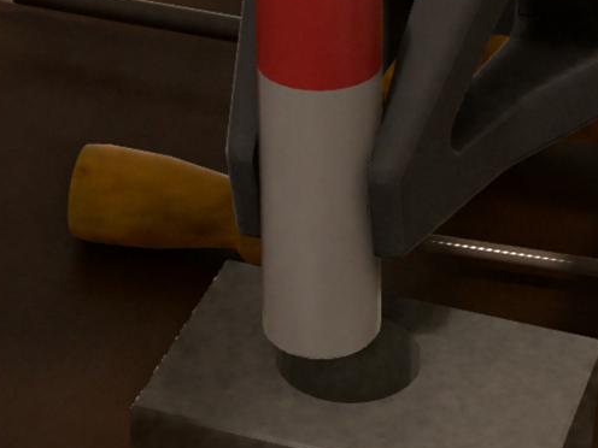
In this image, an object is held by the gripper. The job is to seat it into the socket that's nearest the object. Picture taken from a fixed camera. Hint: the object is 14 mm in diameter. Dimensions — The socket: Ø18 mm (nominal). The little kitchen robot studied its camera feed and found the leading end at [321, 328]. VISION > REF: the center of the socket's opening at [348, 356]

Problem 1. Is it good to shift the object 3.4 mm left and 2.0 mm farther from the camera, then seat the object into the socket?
Not yet. That move goes the wrong way. Tilt the object's top 4 degrees closer to the camera, pivoting on its leading end. Shift the object 3.4 mm right and 2.0 mm farther from the camera. Then push it straight in.
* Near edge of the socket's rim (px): [347, 403]
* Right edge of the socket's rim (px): [422, 358]
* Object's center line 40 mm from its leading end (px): [319, 30]
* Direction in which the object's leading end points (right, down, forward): [-0.02, 0.87, 0.50]
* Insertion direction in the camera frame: [-0.05, 0.83, 0.55]
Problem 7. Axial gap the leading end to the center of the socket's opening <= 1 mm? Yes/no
No
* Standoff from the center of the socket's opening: 5.7 mm
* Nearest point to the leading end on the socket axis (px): [350, 319]
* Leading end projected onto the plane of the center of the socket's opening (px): [320, 365]
